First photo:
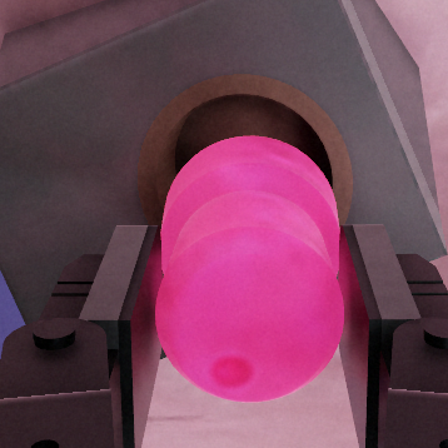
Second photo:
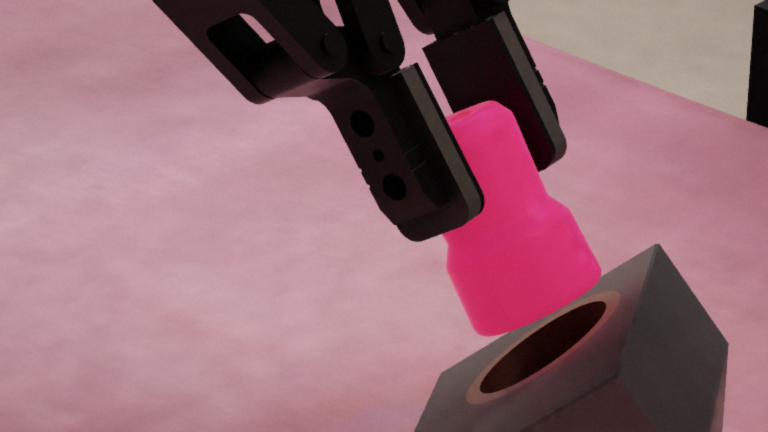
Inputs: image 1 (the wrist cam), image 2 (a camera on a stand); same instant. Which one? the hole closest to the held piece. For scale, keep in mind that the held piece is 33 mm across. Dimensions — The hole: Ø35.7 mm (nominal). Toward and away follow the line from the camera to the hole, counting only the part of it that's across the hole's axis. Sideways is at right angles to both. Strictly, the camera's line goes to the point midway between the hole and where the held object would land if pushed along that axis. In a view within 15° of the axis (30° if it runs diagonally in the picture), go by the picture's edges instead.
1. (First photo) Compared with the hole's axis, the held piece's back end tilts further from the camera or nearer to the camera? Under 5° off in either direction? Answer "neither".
neither
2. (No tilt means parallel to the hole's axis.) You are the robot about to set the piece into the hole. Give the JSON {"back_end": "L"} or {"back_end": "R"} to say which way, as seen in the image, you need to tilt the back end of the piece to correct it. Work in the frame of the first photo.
{"back_end": "L"}
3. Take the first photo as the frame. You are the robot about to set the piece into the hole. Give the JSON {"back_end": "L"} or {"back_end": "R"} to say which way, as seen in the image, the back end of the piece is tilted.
{"back_end": "R"}
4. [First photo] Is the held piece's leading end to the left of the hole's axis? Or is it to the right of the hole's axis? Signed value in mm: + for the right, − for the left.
4
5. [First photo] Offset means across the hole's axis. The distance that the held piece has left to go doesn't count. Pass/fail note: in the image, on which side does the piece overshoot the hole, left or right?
Right
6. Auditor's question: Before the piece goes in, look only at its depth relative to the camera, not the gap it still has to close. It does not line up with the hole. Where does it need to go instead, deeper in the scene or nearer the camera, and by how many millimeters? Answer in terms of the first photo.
Nearer the camera, 3 mm
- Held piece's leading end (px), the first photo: (250, 215)
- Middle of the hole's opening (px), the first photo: (243, 182)
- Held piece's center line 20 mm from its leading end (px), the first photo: (250, 255)
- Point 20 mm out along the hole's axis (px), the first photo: (227, 208)
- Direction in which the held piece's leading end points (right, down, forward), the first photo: [0.00, -0.24, 0.97]
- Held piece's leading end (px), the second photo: (541, 307)
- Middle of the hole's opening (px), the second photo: (542, 346)
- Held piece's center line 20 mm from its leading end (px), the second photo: (503, 231)
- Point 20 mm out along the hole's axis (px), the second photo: (494, 278)
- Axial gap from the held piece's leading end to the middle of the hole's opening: 8 mm
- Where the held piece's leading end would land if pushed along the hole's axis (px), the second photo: (561, 335)
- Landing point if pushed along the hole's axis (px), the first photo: (256, 204)
